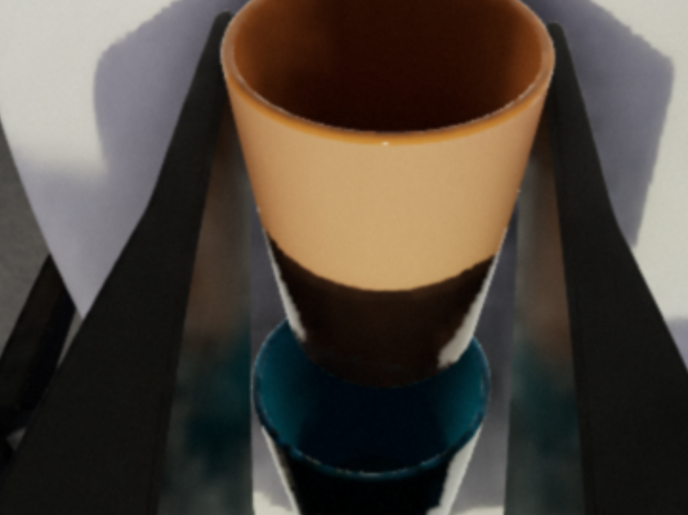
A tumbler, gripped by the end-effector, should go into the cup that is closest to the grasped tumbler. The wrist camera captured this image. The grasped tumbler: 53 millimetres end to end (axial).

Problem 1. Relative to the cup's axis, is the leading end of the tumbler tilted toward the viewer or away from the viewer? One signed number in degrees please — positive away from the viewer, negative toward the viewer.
1
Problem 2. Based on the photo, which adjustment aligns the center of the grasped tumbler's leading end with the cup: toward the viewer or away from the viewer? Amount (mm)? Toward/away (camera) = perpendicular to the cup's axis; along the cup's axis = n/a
toward, 3.8 mm
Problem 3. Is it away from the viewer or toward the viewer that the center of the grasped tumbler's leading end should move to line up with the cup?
toward
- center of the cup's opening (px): (371, 376)
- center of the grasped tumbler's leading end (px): (382, 315)
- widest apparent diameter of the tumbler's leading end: 185 px
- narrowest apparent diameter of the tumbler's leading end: 142 px
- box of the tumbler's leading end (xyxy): [289, 248, 475, 391]
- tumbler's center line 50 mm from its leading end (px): (387, 53)
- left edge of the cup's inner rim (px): (259, 374)
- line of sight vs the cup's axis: 37°
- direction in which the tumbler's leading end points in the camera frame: [-0.04, 0.74, 0.67]
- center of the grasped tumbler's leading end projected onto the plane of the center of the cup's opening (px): (382, 359)
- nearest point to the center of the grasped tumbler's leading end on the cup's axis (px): (371, 332)
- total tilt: 1°
